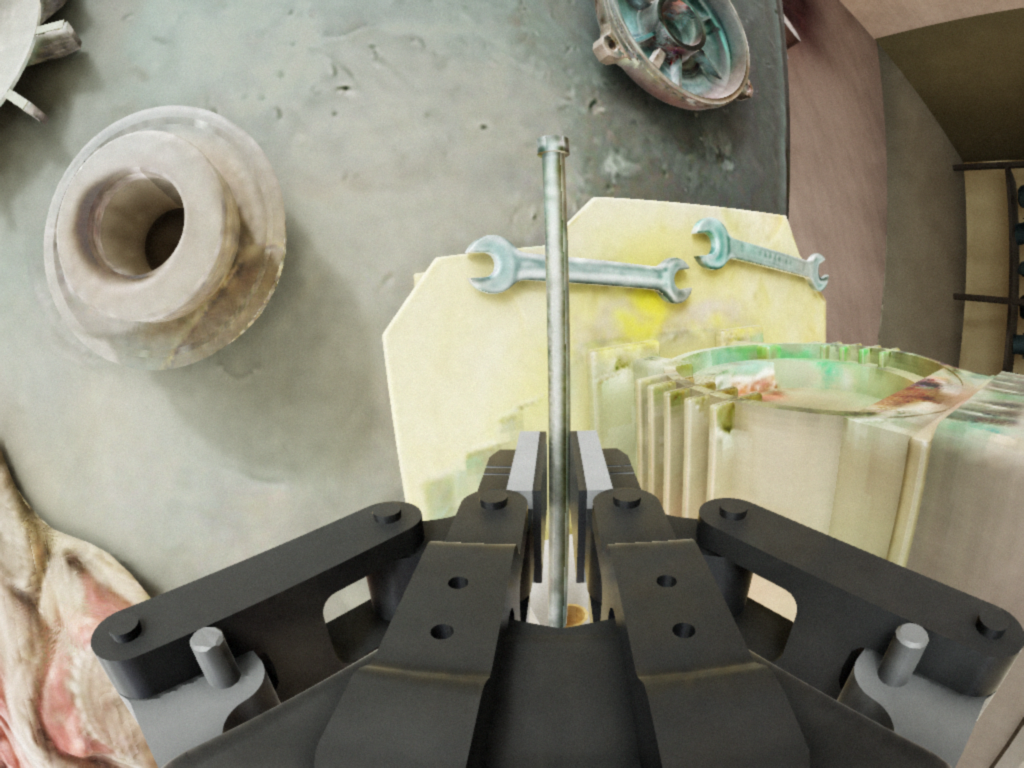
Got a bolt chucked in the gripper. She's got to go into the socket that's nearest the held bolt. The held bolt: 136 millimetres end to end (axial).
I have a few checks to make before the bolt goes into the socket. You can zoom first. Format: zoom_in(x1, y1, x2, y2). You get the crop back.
zoom_in(480, 520, 620, 660)
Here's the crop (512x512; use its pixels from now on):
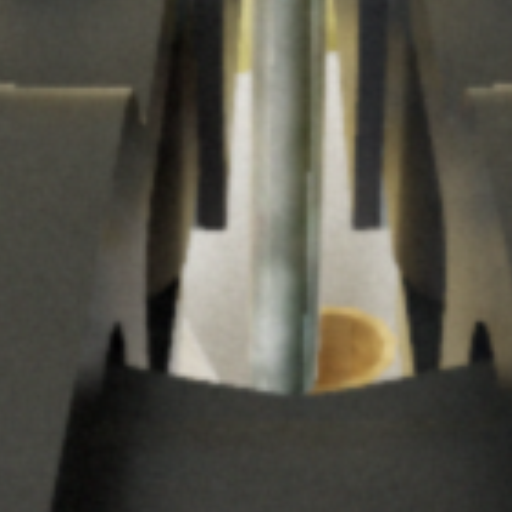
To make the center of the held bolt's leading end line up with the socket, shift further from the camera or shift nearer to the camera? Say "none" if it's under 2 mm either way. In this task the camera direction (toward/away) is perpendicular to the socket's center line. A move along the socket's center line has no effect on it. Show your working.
Leading end at [282, 378], socket at [323, 348]
Gap along the axis ≈ 1.7 mm
Pushed straight in, it lands at [283, 393]
Its miss has a component of 41.9 px nearer to the camera
Scale that way ≈ 7.21 px/mm
Offset = 41.9 / 7.21 = 5.8 mm
So: further
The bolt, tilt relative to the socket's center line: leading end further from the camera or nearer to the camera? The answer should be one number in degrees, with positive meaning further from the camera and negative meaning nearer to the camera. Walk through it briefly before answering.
If it were straight, the bolt would be seen about 51° from end-on
It's seen about 53° from end-on
Its back end leans 53 - 51 = 2° further from the camera, so its leading end points nearer to the camera
So: -2
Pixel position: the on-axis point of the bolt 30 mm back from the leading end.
[287, 65]
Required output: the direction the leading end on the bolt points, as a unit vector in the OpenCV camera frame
[0.02, 0.99, 0.16]
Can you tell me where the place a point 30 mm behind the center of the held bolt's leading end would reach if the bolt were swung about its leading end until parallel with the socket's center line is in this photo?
[264, 74]
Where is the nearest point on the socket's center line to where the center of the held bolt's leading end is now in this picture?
[323, 334]
